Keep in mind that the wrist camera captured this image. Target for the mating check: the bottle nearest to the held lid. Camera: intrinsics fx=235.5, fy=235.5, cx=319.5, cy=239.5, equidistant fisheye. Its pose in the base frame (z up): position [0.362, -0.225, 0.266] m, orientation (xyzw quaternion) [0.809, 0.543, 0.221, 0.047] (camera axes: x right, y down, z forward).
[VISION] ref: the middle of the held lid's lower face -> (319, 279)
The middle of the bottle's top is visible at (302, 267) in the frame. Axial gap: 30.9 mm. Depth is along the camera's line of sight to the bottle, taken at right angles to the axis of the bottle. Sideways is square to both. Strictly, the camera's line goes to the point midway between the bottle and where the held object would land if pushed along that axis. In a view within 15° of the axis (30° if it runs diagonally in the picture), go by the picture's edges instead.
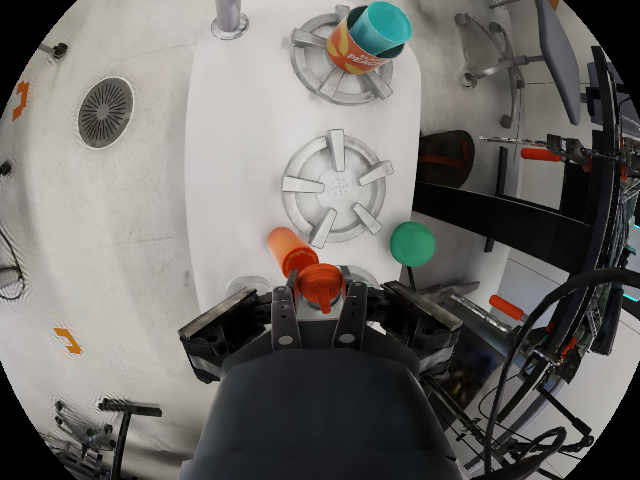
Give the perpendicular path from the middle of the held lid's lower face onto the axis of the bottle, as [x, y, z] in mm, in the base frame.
[0.6, -6.6, 0.0]
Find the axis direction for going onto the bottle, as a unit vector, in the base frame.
[0.00, 0.00, -1.00]
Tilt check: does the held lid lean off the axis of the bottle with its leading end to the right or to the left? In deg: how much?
Right, 18°
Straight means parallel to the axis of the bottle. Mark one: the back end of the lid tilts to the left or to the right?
left
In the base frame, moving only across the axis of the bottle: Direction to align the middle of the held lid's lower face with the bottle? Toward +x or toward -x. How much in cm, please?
+x, 0.06 cm
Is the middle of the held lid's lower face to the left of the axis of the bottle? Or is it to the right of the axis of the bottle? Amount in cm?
Right, 0.66 cm
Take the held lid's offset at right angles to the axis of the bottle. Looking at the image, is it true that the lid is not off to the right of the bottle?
No
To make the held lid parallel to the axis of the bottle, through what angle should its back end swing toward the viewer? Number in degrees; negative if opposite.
10
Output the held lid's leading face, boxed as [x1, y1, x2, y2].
[296, 262, 342, 294]
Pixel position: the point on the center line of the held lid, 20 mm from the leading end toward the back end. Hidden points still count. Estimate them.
(322, 300)
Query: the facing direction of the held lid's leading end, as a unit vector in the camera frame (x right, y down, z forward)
[-0.09, -0.59, 0.80]
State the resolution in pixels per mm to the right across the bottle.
1.1
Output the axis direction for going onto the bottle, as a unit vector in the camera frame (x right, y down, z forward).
[-0.31, -0.32, 0.90]
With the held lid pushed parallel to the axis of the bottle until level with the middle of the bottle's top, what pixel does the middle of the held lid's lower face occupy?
(308, 263)
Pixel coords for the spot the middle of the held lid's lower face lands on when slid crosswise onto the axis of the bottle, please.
(312, 284)
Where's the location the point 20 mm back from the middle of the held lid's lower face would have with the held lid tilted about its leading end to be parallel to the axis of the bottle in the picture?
(328, 293)
